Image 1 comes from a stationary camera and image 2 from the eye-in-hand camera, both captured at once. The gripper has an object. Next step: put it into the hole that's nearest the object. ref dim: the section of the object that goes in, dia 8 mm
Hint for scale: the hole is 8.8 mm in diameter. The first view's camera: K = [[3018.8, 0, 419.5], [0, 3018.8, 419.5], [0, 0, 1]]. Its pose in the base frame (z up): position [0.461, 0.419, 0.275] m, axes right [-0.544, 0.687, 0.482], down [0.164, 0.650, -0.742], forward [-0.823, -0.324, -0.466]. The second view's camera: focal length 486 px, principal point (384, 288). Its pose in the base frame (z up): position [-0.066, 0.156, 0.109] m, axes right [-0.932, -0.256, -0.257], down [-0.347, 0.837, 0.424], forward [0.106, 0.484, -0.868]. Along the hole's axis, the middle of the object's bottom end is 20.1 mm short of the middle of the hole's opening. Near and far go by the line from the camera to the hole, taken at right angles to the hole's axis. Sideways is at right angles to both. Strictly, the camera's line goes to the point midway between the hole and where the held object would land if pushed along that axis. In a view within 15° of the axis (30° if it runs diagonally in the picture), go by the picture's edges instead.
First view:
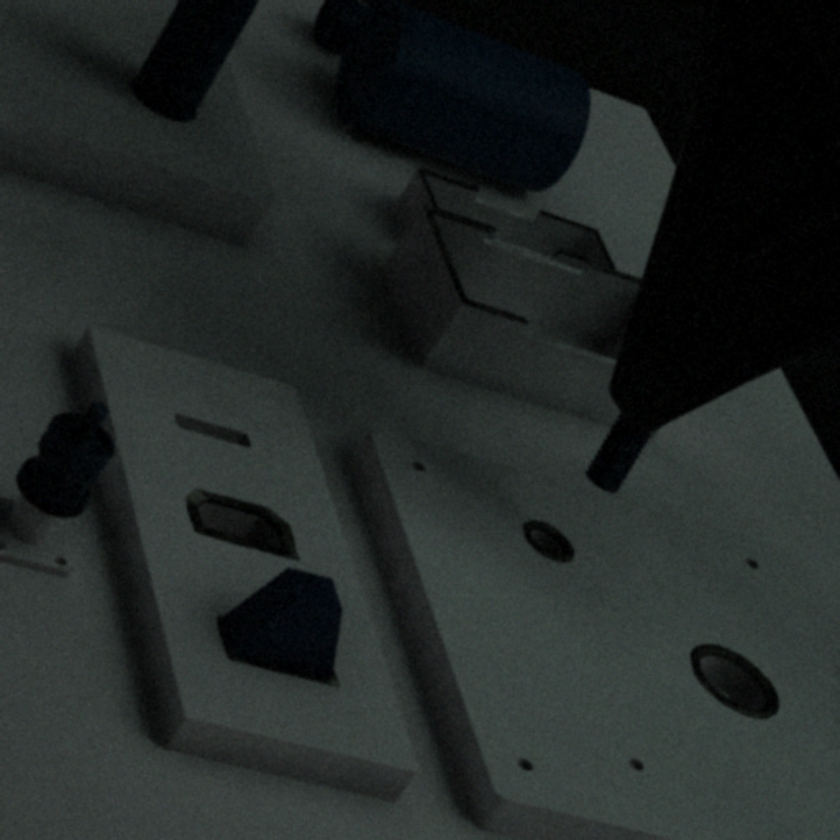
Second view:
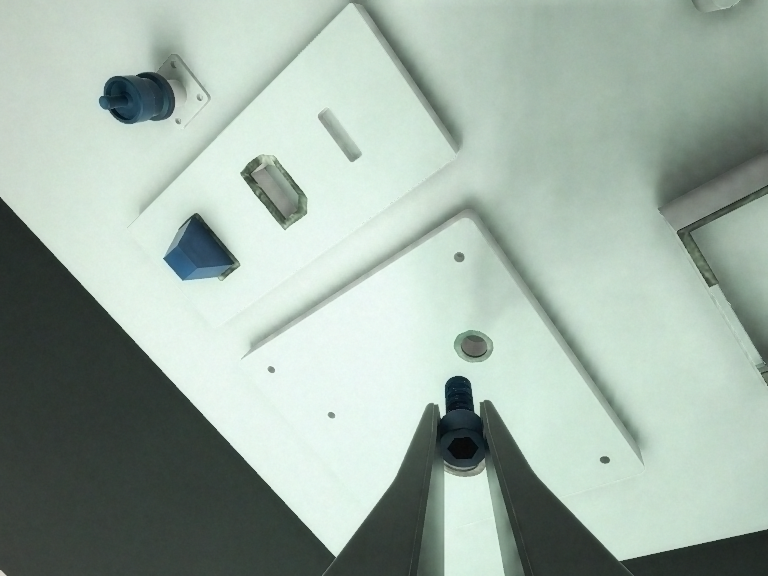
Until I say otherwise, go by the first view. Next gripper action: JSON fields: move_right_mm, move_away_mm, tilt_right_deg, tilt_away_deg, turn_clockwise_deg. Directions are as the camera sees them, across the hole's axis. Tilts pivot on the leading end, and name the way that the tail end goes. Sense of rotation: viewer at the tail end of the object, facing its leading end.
{"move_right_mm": -2.1, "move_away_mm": 2.8, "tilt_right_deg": 4, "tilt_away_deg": -9, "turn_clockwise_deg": 0}

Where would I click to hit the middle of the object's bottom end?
(601, 482)

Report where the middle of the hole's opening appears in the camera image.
(548, 540)

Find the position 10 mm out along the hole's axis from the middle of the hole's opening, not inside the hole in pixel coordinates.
(572, 506)

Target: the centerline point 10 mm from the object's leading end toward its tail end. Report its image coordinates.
(624, 443)

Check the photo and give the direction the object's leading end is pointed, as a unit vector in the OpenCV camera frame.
[-0.47, 0.83, 0.31]

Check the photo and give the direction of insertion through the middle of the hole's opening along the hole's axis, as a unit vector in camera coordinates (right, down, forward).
[-0.48, 0.74, 0.47]

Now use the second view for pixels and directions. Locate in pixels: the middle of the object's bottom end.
(458, 386)

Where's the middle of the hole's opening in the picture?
(474, 346)

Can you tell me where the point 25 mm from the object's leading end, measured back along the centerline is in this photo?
(462, 440)

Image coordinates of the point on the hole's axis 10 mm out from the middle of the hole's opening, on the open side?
(471, 363)

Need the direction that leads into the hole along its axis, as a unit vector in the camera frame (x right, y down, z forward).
[0.26, -0.42, 0.87]

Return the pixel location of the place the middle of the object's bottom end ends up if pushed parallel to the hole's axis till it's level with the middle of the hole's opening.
(465, 350)

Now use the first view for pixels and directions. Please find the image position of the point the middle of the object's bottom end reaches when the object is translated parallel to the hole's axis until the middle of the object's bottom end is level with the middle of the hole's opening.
(553, 551)
